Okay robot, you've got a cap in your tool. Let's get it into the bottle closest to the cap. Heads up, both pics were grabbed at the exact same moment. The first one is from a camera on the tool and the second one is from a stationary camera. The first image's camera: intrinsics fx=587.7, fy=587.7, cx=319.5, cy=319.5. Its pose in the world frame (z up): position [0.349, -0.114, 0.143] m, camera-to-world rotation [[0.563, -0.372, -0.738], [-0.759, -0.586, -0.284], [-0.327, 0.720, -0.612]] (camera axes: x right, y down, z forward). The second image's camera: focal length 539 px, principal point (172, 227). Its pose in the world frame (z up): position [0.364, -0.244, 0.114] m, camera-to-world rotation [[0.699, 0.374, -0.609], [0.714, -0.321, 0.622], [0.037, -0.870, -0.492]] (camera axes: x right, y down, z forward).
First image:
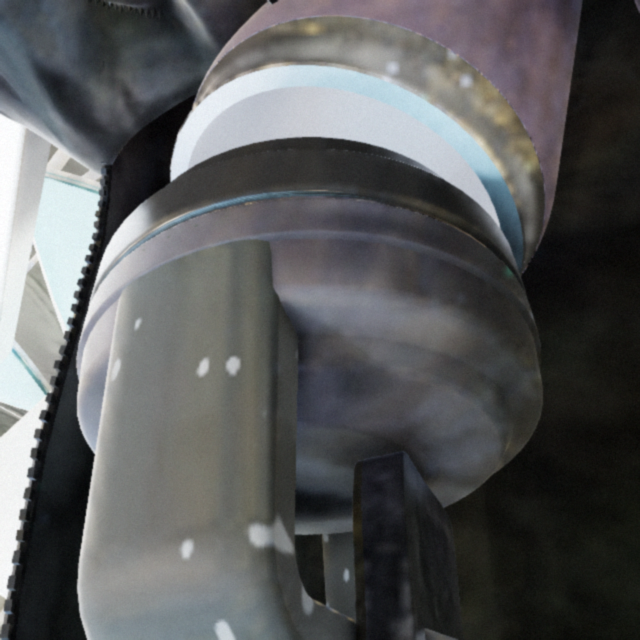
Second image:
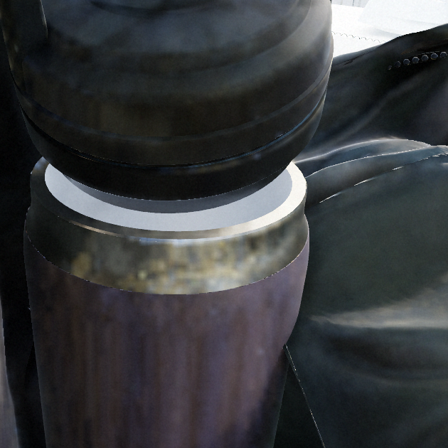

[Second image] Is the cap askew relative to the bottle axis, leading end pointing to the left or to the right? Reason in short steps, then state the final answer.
Leading end at (173, 118)
30 mm back along its center line: (168, 15)
If it were straight, that would be at (178, 1)
The difference has a component of 9.4 px to the left
At about 4.17 px/mm, that's 9.4 / 4.17 = 2.3 mm
Its tail end leans asin(2.3 / 30) = 4° that way, so its leading end points to the right
Answer: Right
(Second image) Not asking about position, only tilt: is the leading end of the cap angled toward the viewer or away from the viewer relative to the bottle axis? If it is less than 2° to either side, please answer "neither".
Away
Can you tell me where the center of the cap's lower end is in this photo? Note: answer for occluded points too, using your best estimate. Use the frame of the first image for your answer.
(308, 288)
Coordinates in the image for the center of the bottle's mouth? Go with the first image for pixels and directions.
(334, 242)
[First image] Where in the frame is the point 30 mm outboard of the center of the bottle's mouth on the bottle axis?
(283, 346)
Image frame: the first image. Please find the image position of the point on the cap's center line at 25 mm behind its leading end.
(311, 396)
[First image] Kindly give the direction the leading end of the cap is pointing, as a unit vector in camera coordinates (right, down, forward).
[-0.03, -0.78, 0.63]
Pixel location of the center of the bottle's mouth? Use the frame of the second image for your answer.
(169, 171)
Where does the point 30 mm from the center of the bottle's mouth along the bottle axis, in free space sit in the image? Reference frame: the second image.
(173, 65)
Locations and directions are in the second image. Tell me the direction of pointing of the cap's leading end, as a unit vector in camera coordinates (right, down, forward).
[0.04, 0.64, 0.76]
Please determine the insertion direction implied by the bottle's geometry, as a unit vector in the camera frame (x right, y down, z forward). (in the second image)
[-0.04, 0.87, 0.49]
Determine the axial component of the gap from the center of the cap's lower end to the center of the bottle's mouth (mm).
15.5 mm
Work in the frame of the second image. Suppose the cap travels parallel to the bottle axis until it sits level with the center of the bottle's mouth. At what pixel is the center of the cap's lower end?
(171, 170)
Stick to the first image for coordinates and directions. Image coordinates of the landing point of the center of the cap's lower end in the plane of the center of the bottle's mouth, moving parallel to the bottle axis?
(333, 239)
